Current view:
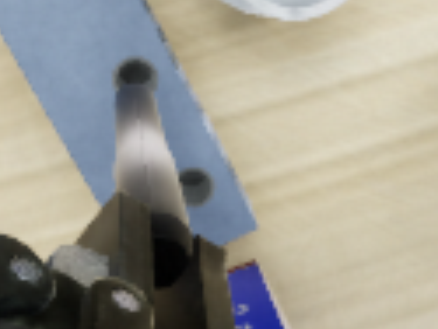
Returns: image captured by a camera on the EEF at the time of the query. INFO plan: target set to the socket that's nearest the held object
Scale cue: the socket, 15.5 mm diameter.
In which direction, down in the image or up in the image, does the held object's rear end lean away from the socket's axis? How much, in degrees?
0°
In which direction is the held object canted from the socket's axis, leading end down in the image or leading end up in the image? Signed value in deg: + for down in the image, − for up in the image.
0
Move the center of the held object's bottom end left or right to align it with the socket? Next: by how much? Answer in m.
0.000 m
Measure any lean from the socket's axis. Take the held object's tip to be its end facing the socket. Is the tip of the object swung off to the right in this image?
No.
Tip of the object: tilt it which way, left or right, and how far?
3° to the right
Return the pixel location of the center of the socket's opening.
(135, 79)
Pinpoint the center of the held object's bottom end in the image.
(134, 102)
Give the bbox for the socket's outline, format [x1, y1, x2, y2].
[115, 60, 154, 98]
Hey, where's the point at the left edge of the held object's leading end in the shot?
(113, 102)
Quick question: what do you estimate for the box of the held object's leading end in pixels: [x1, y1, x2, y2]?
[113, 82, 155, 122]
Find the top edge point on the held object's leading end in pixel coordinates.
(134, 82)
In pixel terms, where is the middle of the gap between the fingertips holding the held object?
(153, 245)
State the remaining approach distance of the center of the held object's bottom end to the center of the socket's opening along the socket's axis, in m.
Hard to tell when looking along the axis: probably 0.022 to 0.053 m. A side view would help.
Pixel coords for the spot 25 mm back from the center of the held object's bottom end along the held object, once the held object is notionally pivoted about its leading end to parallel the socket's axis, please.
(134, 124)
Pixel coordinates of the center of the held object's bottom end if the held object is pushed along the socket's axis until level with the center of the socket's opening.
(134, 79)
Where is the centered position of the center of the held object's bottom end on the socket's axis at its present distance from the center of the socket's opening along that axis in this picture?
(135, 102)
